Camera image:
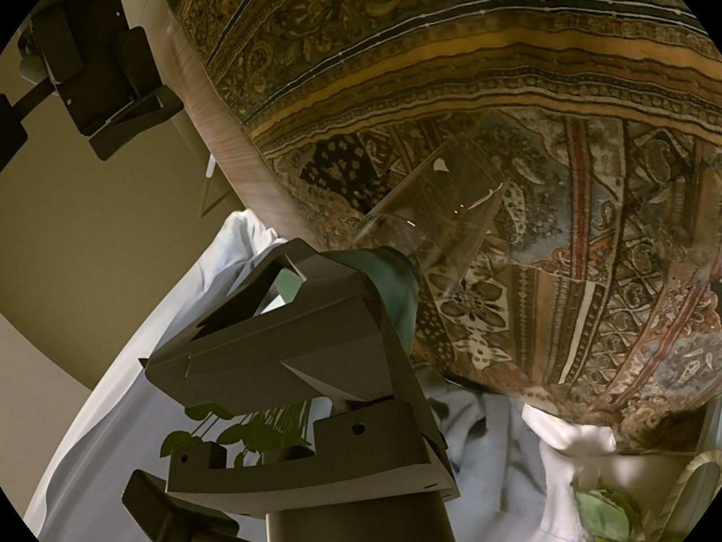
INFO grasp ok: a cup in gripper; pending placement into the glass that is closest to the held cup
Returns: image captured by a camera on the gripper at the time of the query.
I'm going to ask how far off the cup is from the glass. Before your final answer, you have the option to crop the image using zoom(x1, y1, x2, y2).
zoom(280, 130, 500, 350)
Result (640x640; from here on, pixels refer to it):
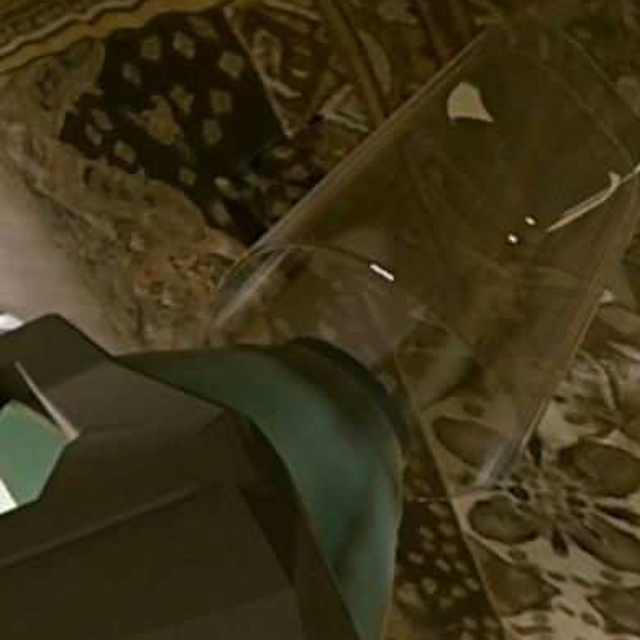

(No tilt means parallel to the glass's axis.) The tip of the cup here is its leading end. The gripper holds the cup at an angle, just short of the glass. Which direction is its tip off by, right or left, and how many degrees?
Right, 8 degrees

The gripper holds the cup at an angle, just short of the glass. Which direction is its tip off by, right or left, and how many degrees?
Right, 8 degrees

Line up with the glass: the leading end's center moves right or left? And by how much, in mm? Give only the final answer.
0.2 mm left

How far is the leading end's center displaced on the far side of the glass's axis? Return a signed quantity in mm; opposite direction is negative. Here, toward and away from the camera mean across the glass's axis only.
-3.1

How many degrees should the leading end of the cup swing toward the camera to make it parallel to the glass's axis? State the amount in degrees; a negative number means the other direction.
1

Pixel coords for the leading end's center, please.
(340, 407)

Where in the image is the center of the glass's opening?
(355, 385)

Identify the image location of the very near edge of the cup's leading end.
(369, 368)

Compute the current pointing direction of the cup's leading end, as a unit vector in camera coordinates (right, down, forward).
[0.68, -0.60, 0.42]

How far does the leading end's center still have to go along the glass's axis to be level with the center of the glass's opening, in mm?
7.8 mm

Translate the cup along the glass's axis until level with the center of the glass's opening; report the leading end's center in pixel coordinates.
(361, 379)

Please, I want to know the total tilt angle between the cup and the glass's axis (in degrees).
8
